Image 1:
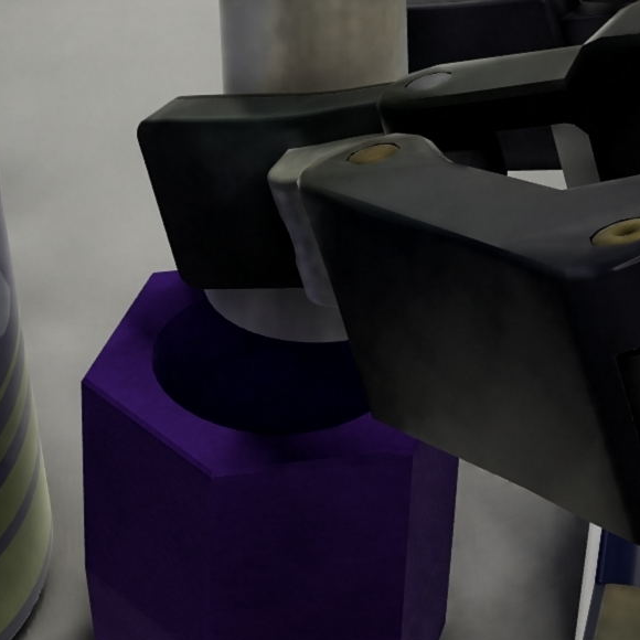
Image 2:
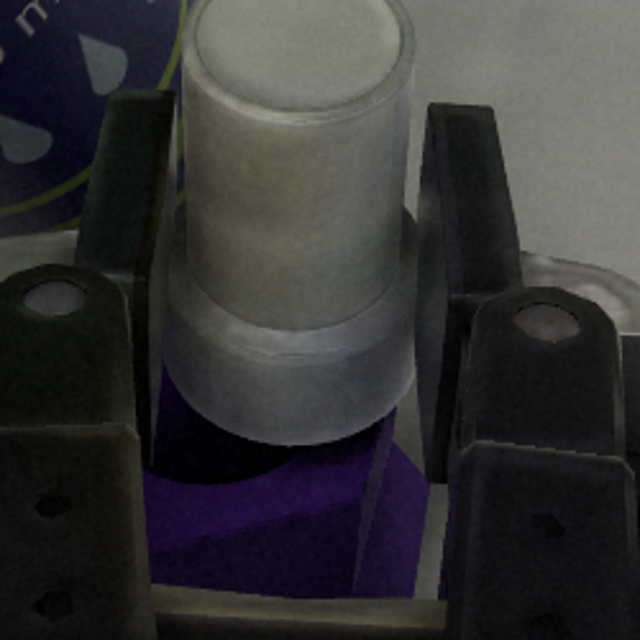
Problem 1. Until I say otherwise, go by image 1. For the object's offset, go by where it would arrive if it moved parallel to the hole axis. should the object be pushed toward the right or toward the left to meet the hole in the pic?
toward the left
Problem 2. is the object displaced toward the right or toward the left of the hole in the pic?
toward the right
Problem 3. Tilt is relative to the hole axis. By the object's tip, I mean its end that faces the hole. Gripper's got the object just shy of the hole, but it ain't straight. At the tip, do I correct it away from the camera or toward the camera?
Away
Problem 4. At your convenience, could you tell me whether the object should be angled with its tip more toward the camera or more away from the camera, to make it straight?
Away
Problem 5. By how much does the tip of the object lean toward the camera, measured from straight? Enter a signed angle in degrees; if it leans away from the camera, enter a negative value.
3°
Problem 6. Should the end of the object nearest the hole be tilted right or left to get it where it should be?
left
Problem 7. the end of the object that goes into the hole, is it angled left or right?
right
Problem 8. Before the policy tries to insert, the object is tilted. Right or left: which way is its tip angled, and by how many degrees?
Right, 4 degrees
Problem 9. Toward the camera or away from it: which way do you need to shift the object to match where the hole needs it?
Toward
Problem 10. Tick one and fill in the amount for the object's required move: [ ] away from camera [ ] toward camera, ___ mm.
Toward camera, 7.8 mm
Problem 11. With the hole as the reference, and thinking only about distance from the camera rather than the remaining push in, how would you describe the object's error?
Further from the camera than the target
